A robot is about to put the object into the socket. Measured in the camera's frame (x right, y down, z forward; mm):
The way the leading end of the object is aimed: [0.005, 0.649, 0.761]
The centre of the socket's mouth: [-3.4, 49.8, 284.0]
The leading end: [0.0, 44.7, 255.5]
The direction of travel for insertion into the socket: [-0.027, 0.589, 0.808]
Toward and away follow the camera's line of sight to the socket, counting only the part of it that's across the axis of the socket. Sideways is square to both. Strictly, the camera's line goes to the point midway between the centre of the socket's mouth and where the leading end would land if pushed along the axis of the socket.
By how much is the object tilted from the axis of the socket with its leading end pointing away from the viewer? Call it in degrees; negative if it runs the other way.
-4.2
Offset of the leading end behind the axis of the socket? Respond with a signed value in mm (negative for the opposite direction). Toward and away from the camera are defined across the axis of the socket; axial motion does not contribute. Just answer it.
-12.5
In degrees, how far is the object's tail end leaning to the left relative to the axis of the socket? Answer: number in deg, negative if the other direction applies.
+2.0
